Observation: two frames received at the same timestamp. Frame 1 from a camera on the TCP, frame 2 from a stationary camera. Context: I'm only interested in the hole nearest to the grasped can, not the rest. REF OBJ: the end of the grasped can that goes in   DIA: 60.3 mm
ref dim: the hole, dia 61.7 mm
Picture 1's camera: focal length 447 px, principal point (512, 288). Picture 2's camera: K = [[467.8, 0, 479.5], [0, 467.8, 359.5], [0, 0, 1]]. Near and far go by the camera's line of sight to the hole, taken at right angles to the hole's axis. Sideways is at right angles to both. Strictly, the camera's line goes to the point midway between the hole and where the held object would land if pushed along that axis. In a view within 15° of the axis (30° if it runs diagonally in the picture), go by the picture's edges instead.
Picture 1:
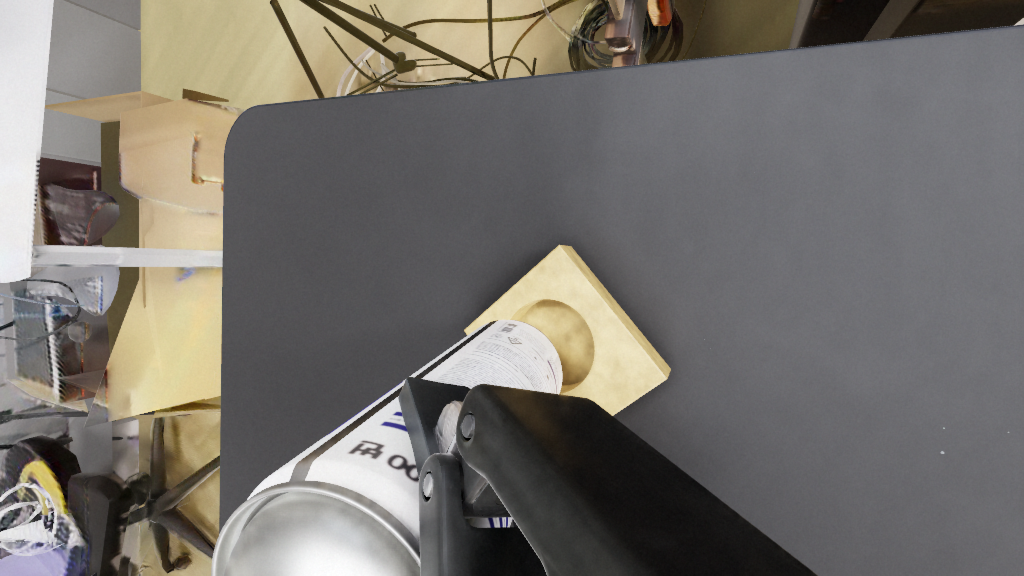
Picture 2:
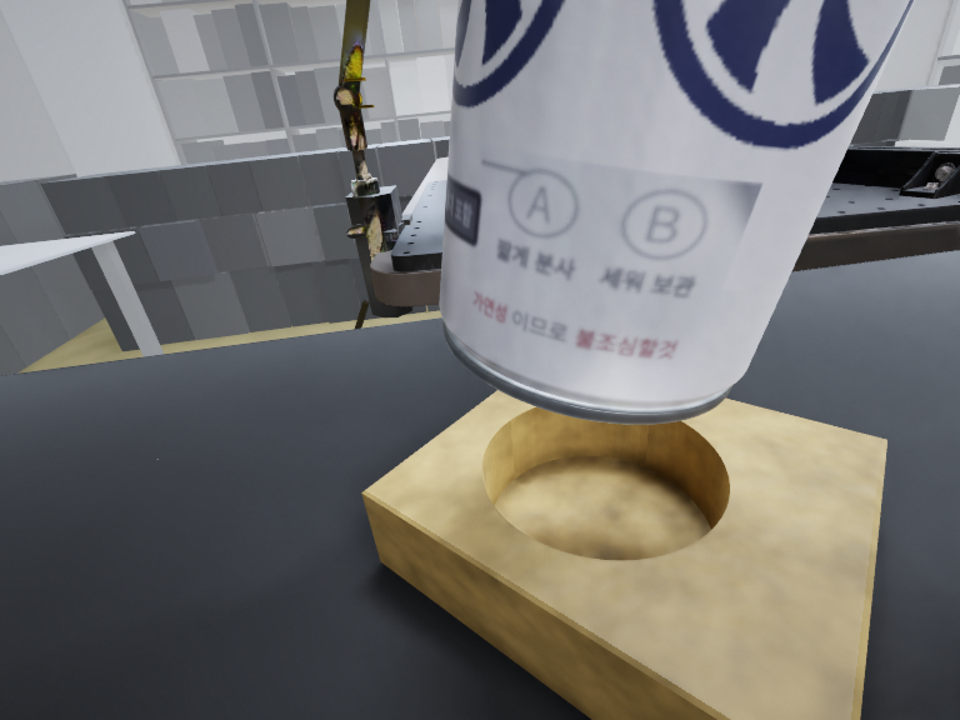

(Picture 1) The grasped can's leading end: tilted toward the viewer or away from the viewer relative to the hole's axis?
Away
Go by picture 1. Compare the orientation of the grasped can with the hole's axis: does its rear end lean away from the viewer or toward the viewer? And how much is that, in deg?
7° toward
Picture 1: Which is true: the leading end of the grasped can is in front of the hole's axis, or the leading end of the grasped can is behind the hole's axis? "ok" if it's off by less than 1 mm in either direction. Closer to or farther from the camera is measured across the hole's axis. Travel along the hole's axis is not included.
Behind
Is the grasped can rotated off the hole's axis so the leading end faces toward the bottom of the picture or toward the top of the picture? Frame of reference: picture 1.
Up
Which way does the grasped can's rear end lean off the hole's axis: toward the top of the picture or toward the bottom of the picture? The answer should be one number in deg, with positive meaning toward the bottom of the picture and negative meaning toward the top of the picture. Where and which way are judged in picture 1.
9
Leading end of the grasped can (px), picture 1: (511, 369)
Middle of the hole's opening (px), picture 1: (547, 346)
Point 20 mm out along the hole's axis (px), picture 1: (536, 352)
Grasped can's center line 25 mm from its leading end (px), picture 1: (499, 384)
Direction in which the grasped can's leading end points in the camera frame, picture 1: [0.24, -0.13, 0.96]
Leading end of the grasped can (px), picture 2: (581, 339)
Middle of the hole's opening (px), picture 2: (598, 461)
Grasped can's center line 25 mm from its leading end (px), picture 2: (610, 218)
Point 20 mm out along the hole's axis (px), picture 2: (600, 397)
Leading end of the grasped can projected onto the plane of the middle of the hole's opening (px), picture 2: (580, 484)
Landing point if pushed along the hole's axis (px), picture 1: (536, 356)
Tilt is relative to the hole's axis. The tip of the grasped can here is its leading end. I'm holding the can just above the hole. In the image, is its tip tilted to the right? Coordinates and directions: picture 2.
No
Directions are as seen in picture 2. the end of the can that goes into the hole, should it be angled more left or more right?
right
